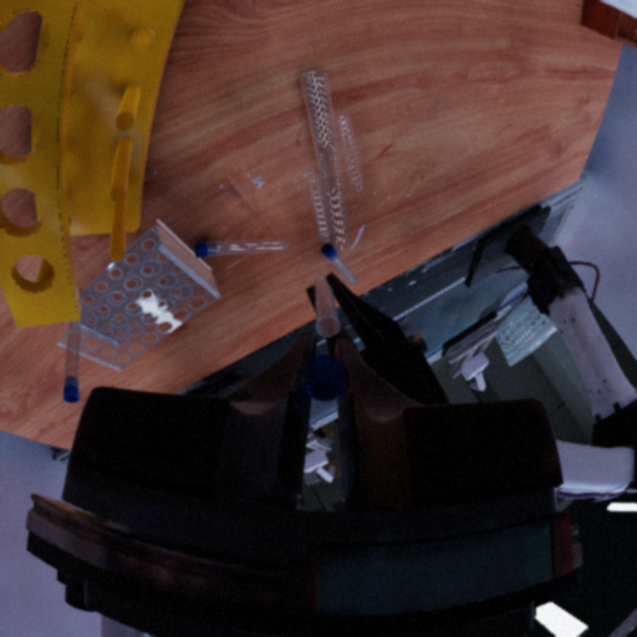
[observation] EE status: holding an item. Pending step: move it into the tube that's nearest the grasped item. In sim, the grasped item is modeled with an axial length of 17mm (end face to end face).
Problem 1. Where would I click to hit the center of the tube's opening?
(327, 326)
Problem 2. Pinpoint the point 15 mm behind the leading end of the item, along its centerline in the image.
(323, 387)
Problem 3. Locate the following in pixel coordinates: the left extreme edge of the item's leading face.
(311, 362)
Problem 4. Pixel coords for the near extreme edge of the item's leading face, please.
(323, 352)
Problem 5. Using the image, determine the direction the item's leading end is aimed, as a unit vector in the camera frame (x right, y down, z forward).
[0.04, -0.56, 0.83]
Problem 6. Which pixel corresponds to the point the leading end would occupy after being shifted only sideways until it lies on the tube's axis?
(331, 357)
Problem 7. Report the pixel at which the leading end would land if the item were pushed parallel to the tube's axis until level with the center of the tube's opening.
(322, 330)
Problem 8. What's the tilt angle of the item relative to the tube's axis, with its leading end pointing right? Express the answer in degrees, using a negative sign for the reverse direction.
5
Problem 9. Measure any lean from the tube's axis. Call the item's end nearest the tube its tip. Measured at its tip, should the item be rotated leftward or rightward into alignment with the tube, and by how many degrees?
Leftward, 5°
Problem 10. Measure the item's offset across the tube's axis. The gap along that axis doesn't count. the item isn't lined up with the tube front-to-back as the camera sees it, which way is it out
back, away from the camera
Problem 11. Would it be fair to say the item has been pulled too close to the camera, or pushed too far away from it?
pushed
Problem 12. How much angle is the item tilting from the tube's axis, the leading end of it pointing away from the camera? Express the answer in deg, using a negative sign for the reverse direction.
-9
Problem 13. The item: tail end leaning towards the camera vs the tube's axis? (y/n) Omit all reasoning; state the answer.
No
